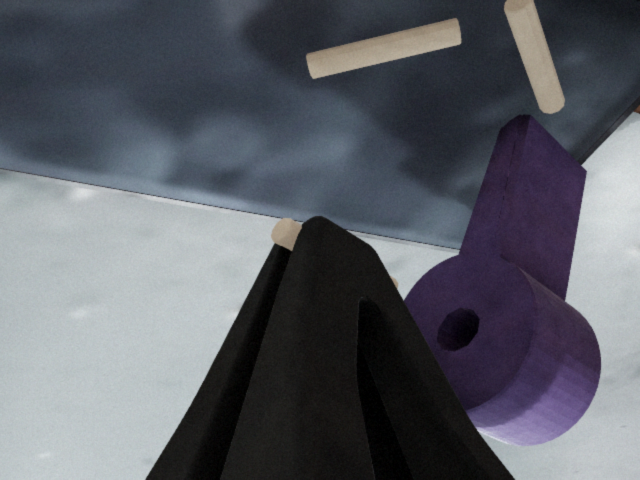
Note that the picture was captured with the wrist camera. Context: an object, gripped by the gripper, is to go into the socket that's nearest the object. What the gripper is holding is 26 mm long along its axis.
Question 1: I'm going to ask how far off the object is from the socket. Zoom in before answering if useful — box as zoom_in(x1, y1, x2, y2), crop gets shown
zoom_in(220, 160, 530, 470)
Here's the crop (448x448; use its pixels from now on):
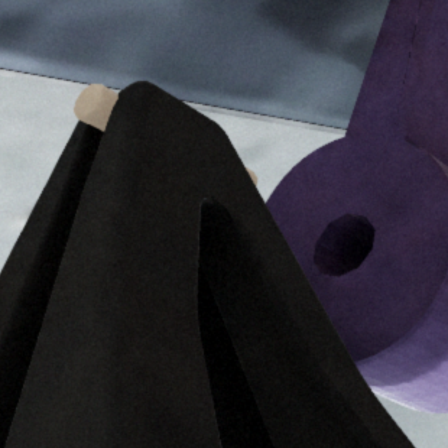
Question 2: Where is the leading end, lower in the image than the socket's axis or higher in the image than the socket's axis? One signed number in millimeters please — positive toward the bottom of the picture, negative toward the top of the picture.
-0.1
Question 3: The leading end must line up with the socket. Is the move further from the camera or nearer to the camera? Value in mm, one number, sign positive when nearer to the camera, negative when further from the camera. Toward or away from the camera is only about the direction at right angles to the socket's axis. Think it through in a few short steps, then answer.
Leading end at (244,186), socket at (343,244)
Gap along the axis ≈ 16.8 mm
Pushed straight in, it lands at (323,232)
Its miss has a component of 23.9 px further from the camera
Scale that way ≈ 6.12 px/mm
Offset = 23.9 / 6.12 = 3.9 mm
Final answer: +3.9
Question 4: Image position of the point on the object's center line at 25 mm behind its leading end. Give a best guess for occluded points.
(96,104)
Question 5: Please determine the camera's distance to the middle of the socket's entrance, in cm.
14.0 cm
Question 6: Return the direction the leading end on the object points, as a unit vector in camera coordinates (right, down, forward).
[0.68, 0.39, 0.62]
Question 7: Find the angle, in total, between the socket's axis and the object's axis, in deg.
1°
